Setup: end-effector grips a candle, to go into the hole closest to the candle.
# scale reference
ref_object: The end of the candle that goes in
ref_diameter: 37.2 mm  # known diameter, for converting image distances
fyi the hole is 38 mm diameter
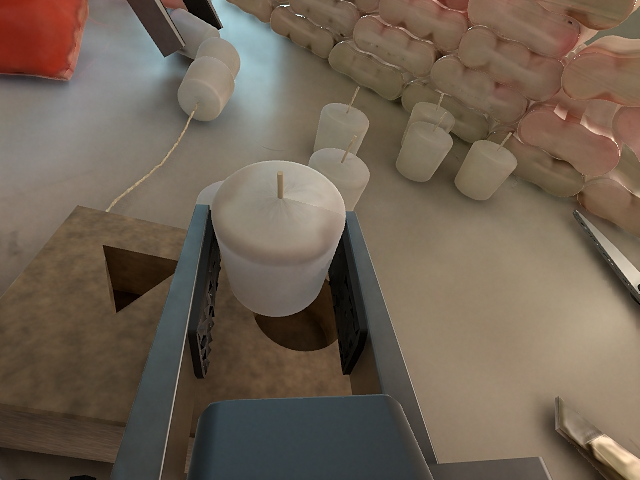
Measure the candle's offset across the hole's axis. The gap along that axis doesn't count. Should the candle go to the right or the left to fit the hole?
It should go to the right.
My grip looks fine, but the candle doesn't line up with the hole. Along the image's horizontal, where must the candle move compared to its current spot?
To the right of it.
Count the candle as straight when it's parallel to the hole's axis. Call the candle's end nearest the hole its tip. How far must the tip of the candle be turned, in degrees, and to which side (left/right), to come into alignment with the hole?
6 degrees, left
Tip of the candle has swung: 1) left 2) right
2
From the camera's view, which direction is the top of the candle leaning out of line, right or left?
Left
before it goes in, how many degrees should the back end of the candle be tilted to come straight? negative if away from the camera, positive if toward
-9°
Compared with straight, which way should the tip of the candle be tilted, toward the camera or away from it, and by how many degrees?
Toward the camera, 9°
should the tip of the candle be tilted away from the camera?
no
